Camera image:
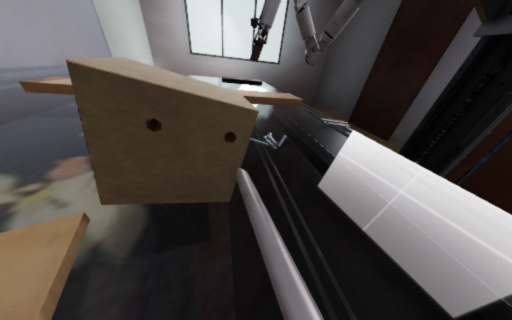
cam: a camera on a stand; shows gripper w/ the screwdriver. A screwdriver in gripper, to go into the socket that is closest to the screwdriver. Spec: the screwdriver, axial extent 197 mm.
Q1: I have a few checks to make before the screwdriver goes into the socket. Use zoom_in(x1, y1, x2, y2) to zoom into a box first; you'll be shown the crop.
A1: zoom_in(180, 80, 340, 240)
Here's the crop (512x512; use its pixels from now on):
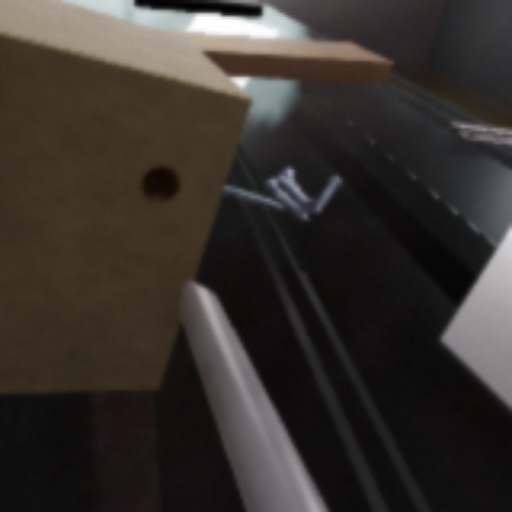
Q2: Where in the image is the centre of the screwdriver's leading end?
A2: (189,286)
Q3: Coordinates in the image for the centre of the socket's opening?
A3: (161,184)
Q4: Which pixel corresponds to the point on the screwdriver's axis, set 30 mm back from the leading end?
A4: (252,436)
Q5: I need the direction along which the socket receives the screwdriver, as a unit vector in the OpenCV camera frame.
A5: [-0.31, -0.55, 0.78]
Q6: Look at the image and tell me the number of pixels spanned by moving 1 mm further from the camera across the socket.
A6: 5.3
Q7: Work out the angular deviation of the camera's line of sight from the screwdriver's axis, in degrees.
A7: 27°
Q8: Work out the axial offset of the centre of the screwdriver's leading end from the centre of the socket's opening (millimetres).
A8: 23 mm
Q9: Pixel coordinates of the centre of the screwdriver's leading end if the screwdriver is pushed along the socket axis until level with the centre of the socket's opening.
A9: (159,207)
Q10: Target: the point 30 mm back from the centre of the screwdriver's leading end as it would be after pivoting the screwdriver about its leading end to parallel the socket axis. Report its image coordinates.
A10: (265,485)
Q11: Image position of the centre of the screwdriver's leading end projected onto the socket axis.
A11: (193,260)
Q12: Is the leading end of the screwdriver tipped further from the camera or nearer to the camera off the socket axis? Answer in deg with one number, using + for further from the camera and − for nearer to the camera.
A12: 13
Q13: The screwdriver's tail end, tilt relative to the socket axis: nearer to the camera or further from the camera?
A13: Nearer
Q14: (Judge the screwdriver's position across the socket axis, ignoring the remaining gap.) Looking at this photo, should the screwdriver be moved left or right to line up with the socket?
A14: It should be moved right.
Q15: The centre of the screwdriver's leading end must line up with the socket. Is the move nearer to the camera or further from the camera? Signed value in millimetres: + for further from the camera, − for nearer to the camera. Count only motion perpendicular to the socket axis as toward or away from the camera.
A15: -4
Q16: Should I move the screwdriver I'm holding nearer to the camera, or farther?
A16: I should move it nearer.
